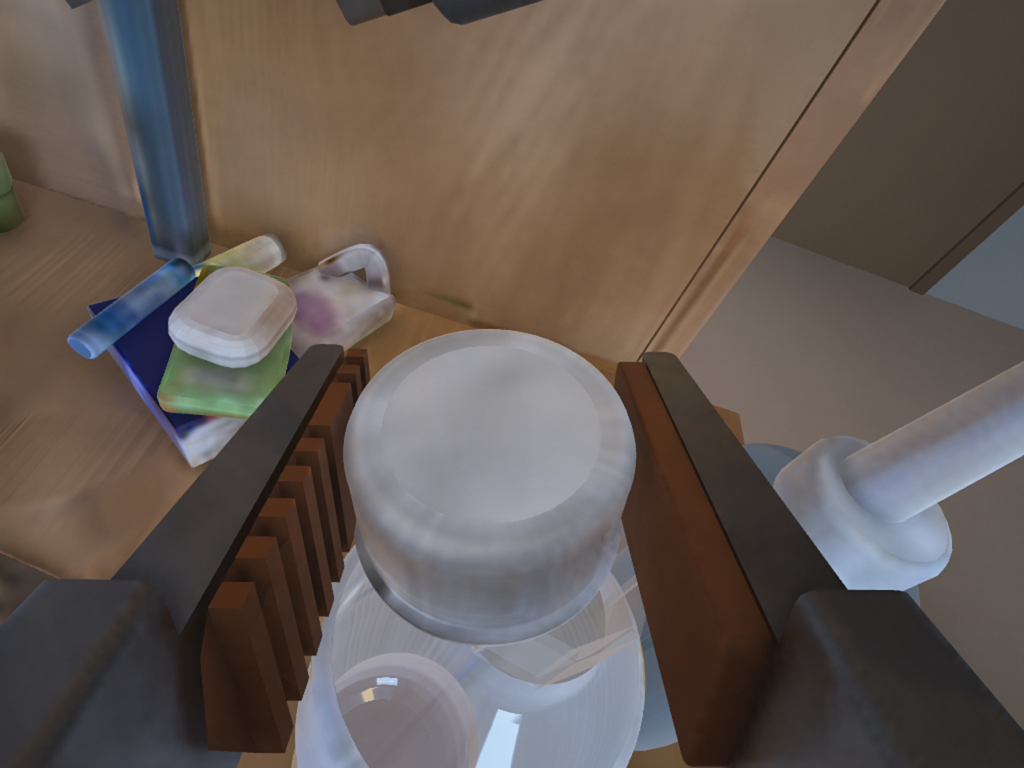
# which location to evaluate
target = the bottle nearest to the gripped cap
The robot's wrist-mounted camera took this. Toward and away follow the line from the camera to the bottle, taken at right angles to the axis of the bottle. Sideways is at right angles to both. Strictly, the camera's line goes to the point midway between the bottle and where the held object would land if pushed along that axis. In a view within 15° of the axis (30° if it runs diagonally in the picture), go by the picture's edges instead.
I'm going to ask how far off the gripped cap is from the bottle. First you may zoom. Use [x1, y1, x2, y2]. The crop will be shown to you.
[180, 208, 740, 768]
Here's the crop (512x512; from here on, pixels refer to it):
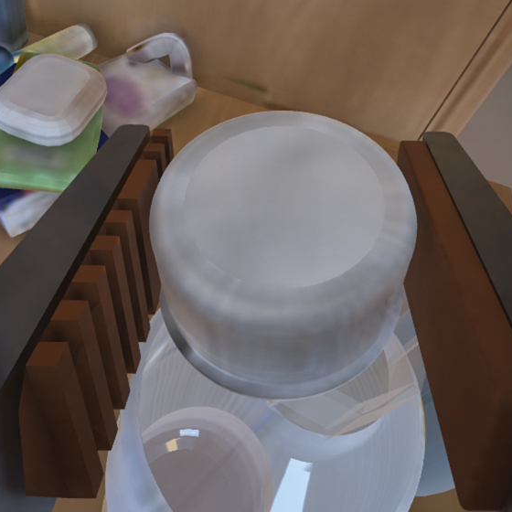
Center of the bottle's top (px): (355,320)
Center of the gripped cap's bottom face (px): (282,276)
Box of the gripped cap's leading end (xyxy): [160, 183, 400, 402]
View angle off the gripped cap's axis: 28°
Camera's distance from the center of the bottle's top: 7.6 cm
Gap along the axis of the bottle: 6.1 mm
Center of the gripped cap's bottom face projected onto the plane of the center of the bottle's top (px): (270,297)

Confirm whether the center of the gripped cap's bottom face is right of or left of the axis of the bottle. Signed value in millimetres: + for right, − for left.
-11.0

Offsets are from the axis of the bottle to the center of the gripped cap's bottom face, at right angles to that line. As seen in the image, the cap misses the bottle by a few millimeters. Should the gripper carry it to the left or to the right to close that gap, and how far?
To the right, 11.0 mm

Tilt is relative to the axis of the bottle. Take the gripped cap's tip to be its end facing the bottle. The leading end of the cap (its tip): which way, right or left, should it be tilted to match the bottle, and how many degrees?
Left, 12°
